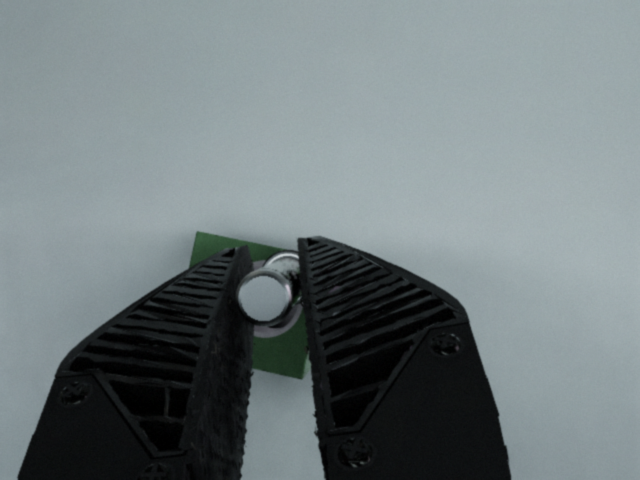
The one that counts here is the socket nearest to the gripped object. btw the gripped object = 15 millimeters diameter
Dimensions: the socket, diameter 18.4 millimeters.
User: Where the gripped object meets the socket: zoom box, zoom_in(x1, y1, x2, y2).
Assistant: zoom_in(180, 220, 370, 410)
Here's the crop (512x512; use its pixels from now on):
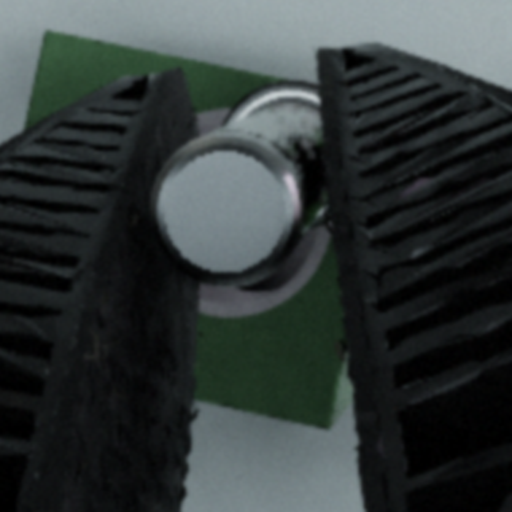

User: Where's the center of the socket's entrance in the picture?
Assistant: [229, 212]

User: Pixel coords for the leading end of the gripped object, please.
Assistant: [292, 154]

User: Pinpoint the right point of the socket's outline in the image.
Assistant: [320, 212]

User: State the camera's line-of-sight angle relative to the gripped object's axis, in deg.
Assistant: 6

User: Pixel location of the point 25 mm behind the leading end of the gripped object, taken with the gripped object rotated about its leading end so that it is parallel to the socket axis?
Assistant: [252, 153]

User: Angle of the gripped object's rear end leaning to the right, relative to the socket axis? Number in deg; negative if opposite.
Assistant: 3

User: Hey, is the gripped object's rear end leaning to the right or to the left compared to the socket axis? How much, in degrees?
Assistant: 3° right

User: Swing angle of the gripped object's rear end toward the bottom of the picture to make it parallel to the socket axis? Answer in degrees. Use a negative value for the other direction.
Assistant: -4

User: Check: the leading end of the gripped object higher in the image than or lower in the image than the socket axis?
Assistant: Higher
